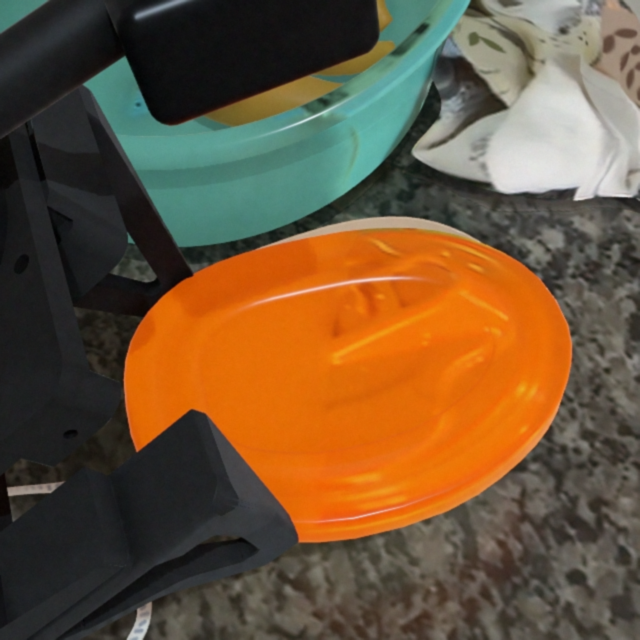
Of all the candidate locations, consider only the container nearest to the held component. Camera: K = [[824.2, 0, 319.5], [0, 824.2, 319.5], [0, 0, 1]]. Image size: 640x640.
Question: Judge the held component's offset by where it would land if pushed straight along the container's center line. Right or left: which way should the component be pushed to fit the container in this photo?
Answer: It should be pushed to the left.

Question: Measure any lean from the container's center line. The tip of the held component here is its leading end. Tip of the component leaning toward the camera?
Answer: Yes

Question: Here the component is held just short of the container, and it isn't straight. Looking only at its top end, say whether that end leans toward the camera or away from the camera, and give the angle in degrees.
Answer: Away from the camera, 8°

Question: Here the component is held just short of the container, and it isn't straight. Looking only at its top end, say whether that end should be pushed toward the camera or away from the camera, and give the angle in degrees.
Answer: Toward the camera, 8°

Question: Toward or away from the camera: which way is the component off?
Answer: Toward the camera

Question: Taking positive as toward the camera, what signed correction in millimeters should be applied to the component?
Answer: -19.7 mm

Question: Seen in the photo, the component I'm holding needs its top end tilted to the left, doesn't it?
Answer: Yes

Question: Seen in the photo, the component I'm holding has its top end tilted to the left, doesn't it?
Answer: No
